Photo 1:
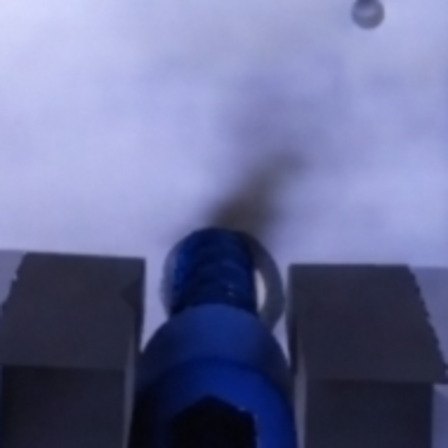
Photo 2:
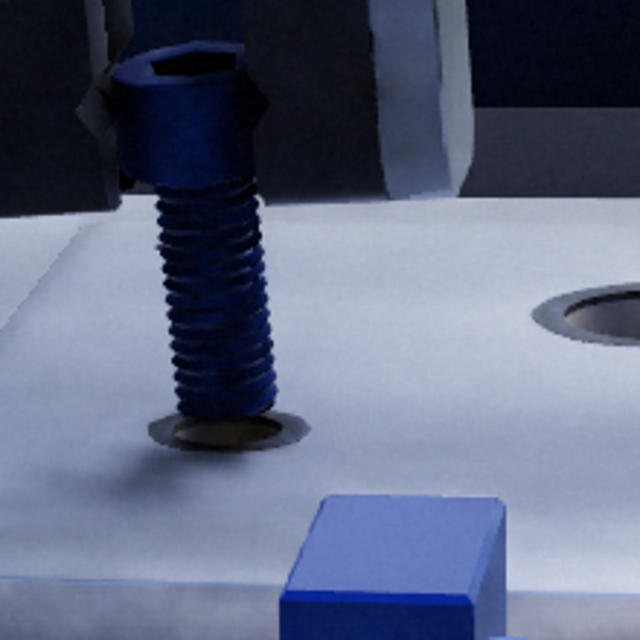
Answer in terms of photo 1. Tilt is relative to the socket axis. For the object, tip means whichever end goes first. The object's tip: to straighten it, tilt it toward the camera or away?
Toward, by 5.3°.
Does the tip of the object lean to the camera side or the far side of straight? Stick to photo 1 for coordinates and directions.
It leans to the far side, by 5.3°.
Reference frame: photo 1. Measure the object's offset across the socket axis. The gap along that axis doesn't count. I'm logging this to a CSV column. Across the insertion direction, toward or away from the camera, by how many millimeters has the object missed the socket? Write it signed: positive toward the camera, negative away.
4
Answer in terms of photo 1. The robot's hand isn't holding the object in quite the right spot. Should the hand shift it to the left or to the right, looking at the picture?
It should shift it to the right.
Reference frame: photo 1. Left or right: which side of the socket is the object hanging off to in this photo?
left
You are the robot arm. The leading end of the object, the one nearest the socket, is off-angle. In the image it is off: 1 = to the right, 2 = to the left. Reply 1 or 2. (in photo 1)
2
